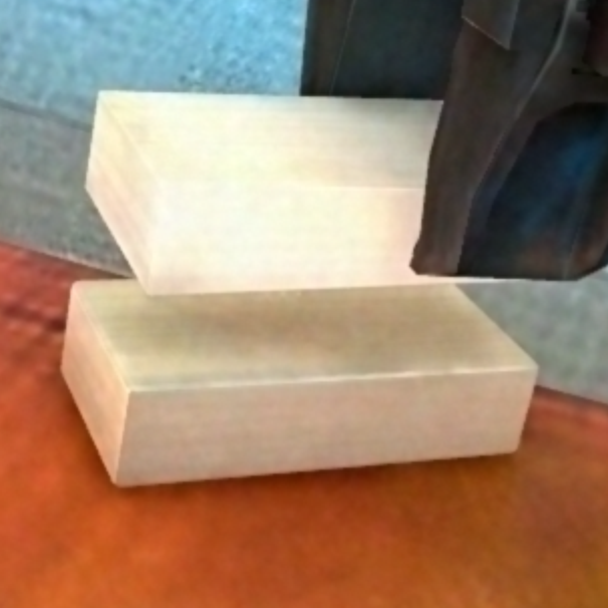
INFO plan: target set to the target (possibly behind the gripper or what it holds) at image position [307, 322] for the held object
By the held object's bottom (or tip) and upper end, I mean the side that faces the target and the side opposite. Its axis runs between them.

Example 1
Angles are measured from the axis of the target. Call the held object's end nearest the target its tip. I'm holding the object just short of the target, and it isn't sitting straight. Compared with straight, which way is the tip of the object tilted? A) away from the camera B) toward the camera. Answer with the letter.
A
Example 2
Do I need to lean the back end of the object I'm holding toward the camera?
No.
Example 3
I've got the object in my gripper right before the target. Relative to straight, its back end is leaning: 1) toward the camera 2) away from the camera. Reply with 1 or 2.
1
